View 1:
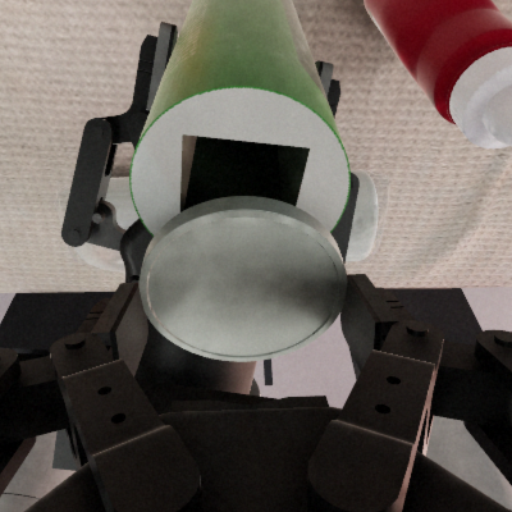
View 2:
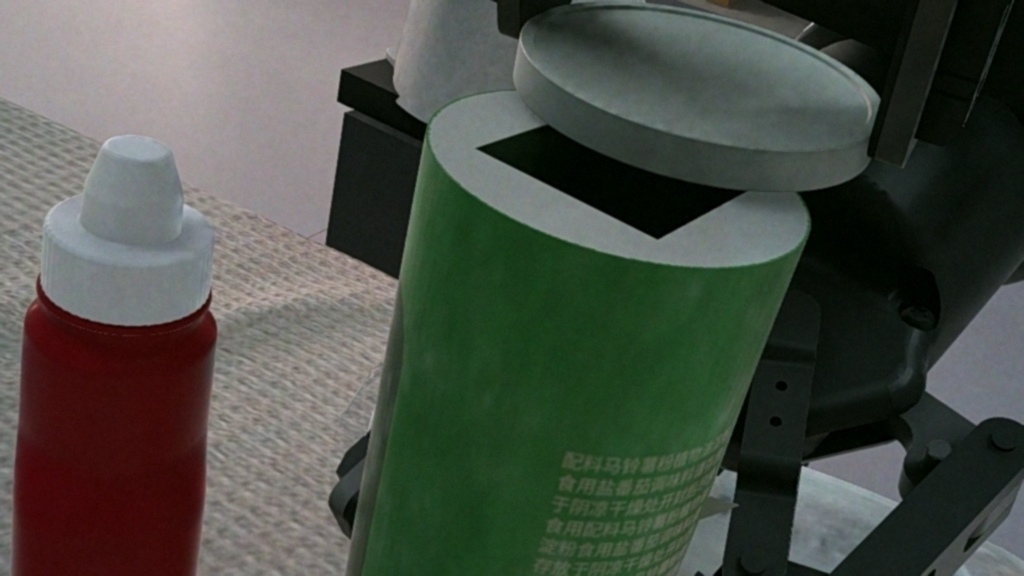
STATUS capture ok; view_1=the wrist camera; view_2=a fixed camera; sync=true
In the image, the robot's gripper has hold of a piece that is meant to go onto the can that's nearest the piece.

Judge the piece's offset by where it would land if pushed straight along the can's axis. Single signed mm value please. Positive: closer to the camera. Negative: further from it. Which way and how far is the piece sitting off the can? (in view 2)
-32.6
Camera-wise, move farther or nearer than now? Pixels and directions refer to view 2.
Nearer
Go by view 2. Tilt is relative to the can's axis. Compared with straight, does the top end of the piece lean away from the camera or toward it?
toward
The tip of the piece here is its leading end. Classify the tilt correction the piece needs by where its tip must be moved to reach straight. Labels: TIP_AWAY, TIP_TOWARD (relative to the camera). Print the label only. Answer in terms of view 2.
TIP_TOWARD
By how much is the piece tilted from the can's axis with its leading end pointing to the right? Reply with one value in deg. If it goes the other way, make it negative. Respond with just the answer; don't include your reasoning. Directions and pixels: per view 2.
2
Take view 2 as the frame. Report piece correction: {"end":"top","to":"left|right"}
{"end":"top","to":"right"}
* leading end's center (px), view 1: [242, 280]
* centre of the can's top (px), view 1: [239, 195]
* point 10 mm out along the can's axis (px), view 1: [239, 215]
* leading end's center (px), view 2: [691, 105]
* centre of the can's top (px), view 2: [620, 165]
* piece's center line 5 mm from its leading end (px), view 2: [698, 81]
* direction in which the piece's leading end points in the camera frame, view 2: [-0.16, 0.84, 0.52]
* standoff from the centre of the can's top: 2.9 mm
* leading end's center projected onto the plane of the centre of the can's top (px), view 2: [687, 119]
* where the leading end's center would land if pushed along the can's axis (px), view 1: [242, 275]
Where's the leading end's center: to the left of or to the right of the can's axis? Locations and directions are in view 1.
right
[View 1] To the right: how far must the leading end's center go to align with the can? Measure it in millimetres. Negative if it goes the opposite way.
-0.8
